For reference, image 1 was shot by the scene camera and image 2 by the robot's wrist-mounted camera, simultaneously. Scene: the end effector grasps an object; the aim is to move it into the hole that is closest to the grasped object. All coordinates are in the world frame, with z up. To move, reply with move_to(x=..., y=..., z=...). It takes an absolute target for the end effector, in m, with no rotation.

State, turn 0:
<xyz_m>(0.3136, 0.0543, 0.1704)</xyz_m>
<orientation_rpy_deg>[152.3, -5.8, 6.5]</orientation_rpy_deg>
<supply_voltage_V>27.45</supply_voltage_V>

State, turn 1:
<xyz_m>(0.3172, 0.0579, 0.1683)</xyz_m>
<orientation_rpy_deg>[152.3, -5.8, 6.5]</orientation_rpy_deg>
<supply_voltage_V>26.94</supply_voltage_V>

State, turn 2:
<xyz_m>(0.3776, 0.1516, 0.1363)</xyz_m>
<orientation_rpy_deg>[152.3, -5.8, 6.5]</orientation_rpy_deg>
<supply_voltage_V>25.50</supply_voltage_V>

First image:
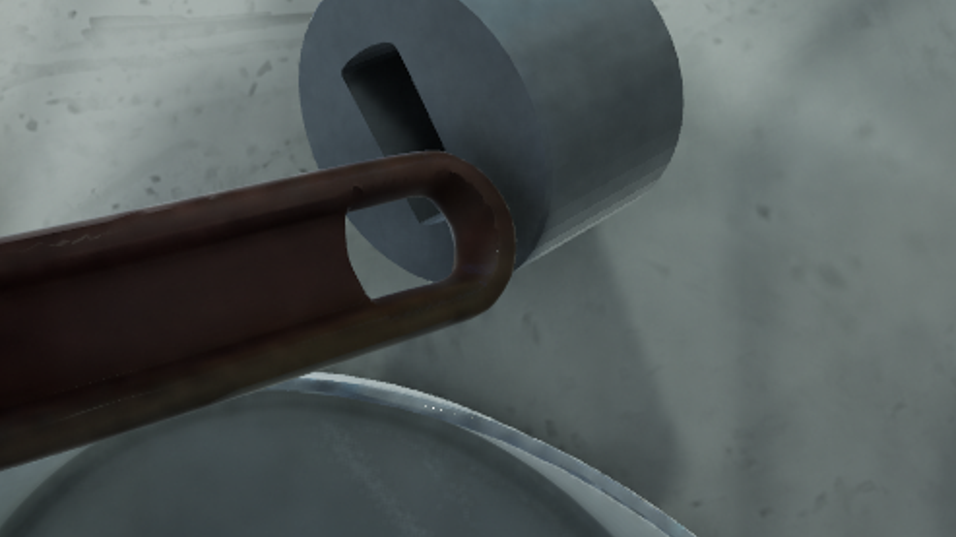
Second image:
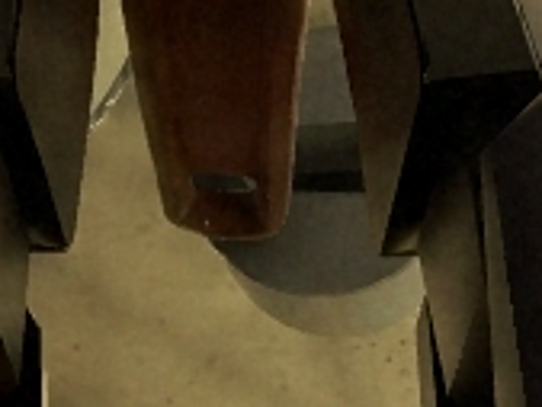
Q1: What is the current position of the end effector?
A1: (0.3776, 0.1516, 0.1363)
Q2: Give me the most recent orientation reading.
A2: [152.3, -5.8, 6.5]
